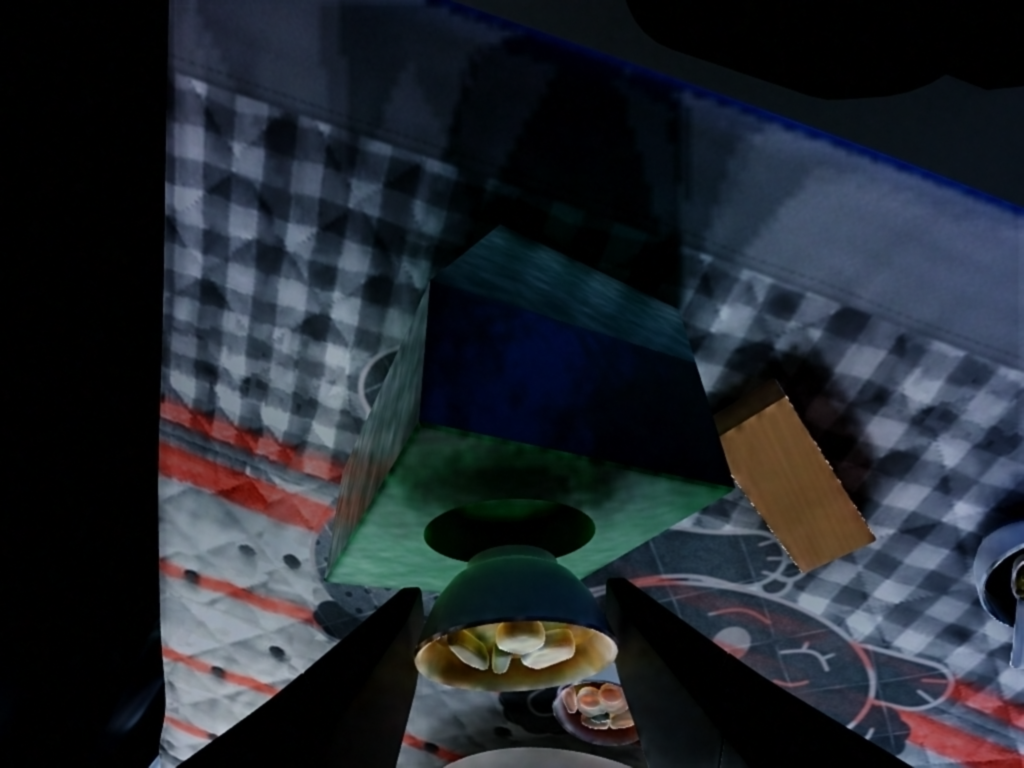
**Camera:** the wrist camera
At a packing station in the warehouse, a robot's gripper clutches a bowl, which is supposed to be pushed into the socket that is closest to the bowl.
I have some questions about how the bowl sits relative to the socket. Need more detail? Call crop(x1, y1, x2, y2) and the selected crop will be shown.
crop(270, 410, 610, 750)
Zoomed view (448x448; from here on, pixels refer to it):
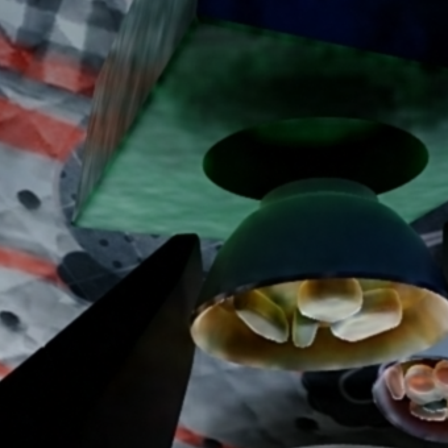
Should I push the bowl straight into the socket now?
Not yet. Swing the bowl's back end 7.7° farther from the camera, pivoting on its leading end. Then guide it straight in.
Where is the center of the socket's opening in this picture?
(316, 166)
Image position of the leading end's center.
(319, 207)
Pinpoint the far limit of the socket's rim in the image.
(317, 203)
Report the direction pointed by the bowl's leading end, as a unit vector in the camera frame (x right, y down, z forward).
[-0.05, -0.71, 0.70]
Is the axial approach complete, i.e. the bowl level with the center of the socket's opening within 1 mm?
No
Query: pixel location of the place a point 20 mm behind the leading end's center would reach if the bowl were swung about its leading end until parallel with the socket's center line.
(323, 333)
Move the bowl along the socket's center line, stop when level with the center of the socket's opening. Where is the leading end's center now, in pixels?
(317, 167)
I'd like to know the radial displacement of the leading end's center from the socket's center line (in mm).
0.6 mm
